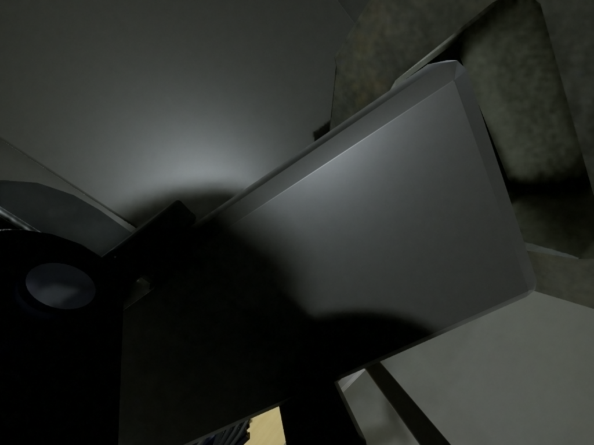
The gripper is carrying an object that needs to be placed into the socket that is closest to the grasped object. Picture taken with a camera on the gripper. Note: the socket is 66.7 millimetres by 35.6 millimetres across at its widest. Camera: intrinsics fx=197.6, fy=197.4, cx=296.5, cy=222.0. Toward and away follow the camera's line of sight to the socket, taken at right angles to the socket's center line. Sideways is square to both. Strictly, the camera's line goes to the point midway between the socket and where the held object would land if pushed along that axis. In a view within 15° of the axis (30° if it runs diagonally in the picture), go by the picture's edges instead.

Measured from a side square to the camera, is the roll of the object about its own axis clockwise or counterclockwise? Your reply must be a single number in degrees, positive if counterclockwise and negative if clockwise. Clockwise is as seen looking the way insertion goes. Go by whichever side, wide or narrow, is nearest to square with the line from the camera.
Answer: -27
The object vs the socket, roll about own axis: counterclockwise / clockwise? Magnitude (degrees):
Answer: Clockwise, 1 deg
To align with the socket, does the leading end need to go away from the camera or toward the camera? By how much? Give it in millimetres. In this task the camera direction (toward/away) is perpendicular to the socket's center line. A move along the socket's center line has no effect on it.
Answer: Toward, 2.5 mm
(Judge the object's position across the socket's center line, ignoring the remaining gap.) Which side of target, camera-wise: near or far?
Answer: Far.
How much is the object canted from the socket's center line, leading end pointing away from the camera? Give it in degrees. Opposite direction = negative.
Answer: -14
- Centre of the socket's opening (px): [480, 163]
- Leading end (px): [459, 181]
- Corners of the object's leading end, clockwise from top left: [391, 97], [468, 45], [546, 288], [455, 242]
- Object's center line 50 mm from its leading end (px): [316, 262]
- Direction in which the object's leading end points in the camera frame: [0.84, -0.52, -0.16]
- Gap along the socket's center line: 6.7 mm
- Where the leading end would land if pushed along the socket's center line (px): [473, 168]
